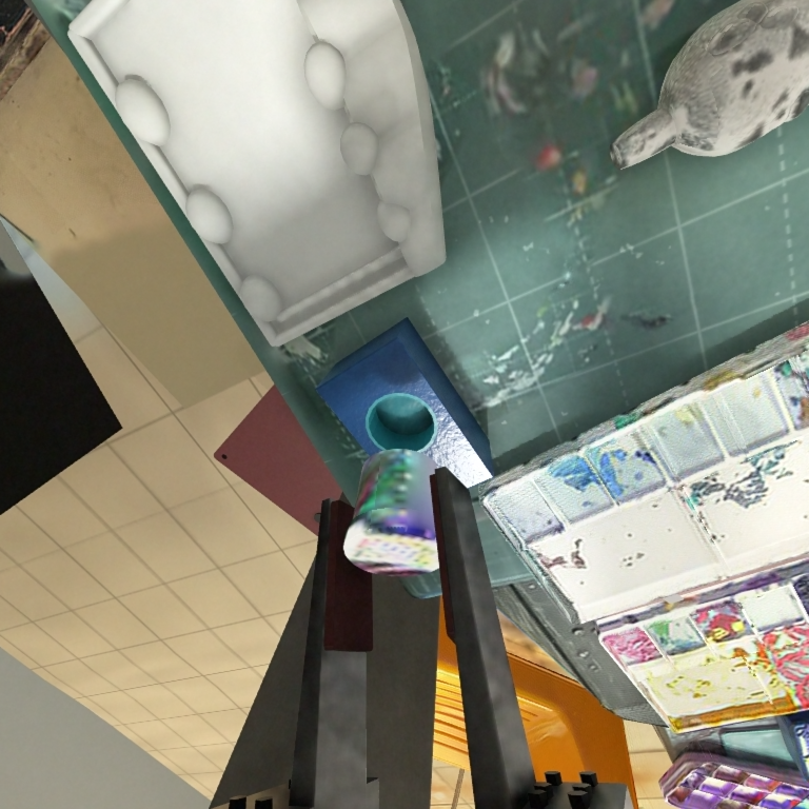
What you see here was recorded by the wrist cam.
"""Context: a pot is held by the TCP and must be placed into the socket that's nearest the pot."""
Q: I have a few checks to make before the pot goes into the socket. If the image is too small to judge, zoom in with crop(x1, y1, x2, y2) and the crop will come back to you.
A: crop(310, 300, 590, 580)
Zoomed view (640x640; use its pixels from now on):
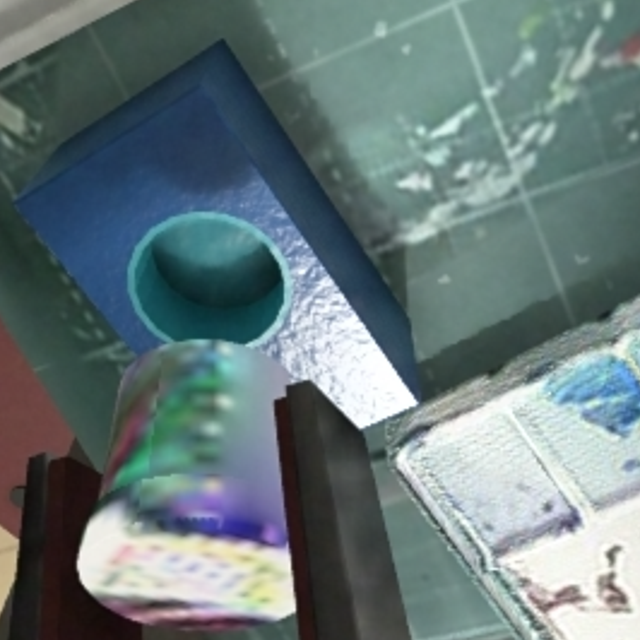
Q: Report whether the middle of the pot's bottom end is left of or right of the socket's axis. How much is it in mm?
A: 4 mm right
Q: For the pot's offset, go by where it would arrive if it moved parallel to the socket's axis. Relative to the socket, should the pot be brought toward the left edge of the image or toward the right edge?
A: It should be brought toward the left edge.
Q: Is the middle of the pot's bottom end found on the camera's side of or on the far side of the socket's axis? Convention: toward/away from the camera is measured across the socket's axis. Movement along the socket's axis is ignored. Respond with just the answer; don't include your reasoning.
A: camera's side
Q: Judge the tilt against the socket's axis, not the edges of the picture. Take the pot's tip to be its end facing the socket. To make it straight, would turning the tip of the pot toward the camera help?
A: No
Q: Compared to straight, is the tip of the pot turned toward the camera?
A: Yes
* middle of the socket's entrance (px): [208, 287]
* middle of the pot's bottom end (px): [207, 395]
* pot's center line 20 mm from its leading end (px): [202, 509]
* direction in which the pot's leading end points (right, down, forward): [0.03, -0.70, 0.72]
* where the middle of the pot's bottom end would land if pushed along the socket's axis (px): [237, 264]
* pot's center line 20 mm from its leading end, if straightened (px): [187, 481]
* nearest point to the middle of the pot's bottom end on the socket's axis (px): [172, 421]
